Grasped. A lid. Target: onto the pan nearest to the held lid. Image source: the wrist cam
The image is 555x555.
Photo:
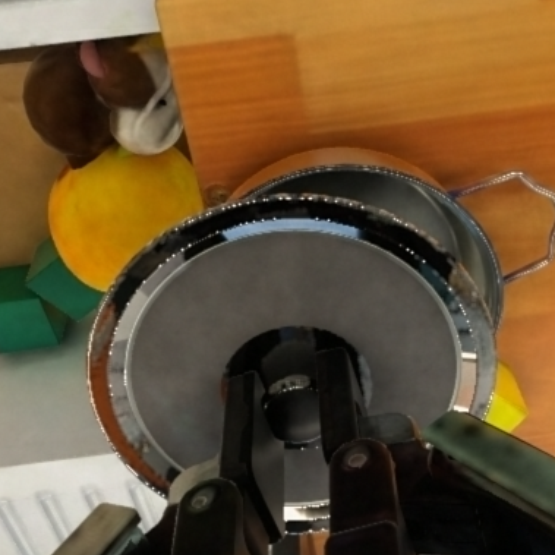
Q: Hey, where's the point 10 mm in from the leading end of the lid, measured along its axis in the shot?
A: (297, 406)
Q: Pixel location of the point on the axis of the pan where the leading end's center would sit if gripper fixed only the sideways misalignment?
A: (356, 421)
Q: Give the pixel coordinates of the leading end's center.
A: (297, 382)
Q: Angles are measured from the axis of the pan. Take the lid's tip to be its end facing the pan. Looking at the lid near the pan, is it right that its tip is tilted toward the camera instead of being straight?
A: No
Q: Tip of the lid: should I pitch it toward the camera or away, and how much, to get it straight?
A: Toward, 4°
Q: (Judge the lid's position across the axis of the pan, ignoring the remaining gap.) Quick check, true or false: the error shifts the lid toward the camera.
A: True
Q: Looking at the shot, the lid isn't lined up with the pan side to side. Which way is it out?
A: Left
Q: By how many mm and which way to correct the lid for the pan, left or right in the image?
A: 14 mm right
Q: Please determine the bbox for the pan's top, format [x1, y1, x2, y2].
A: [180, 166, 505, 437]
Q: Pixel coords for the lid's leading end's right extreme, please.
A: (494, 366)
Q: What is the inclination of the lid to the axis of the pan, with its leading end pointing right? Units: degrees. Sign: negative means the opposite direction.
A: 0
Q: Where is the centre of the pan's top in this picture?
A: (344, 318)
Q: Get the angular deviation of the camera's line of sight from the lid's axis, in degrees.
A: 35 deg
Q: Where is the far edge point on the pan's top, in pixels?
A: (350, 437)
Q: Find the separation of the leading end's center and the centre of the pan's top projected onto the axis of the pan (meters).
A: 0.048 m
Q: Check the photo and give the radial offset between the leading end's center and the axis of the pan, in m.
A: 0.020 m
